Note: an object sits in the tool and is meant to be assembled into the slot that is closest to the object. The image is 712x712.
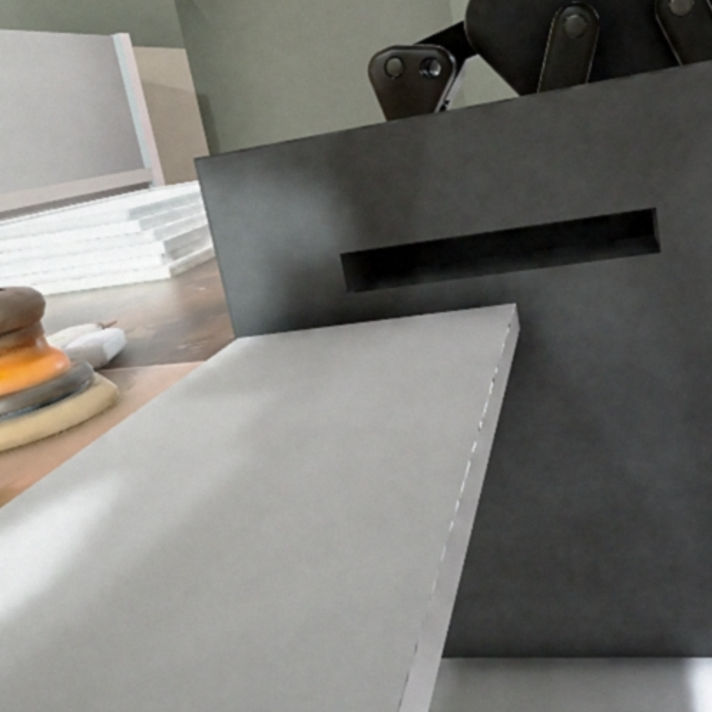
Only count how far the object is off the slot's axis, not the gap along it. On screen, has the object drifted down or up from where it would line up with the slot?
Down
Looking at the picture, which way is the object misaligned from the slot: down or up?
Down
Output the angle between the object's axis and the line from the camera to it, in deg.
21.0
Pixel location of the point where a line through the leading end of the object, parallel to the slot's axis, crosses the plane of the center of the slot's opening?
[377, 328]
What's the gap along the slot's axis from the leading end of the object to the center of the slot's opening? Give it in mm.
Can't tell exactly from nearly end-on: roughly 0 to 7 mm. A side view would help.
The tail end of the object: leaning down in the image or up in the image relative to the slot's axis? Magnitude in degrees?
0.7° up
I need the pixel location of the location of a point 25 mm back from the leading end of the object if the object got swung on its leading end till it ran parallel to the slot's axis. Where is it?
[332, 378]
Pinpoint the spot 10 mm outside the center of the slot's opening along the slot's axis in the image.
[485, 264]
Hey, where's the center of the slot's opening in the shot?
[492, 253]
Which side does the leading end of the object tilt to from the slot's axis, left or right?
Left
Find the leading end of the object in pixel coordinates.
[373, 333]
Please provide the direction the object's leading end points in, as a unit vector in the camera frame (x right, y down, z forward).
[0.21, -0.24, 0.95]
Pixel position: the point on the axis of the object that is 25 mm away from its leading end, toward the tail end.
[336, 377]
